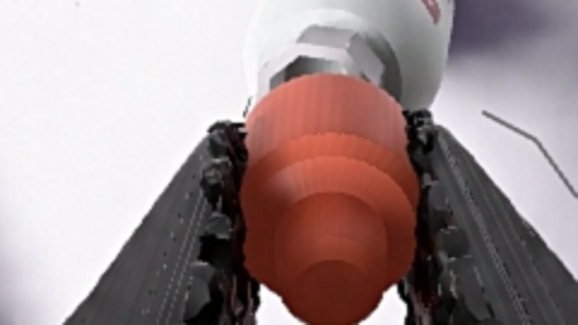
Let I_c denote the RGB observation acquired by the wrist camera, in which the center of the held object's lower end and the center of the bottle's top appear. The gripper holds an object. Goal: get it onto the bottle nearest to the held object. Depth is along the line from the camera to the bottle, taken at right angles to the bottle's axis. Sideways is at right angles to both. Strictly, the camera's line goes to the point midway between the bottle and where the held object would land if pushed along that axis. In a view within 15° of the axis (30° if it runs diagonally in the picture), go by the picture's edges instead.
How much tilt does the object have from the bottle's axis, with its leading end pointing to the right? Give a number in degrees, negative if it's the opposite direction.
-13
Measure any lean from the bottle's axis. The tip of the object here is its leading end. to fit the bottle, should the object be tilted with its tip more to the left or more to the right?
right
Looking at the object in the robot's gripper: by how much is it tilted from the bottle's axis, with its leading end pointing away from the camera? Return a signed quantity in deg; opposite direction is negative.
-4
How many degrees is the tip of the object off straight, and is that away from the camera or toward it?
4°, toward the camera
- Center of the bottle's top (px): (314, 105)
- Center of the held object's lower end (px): (326, 157)
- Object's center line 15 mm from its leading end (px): (330, 248)
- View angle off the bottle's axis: 20 deg
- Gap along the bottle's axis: 9 mm
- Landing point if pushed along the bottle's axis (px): (339, 128)
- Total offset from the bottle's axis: 4 mm
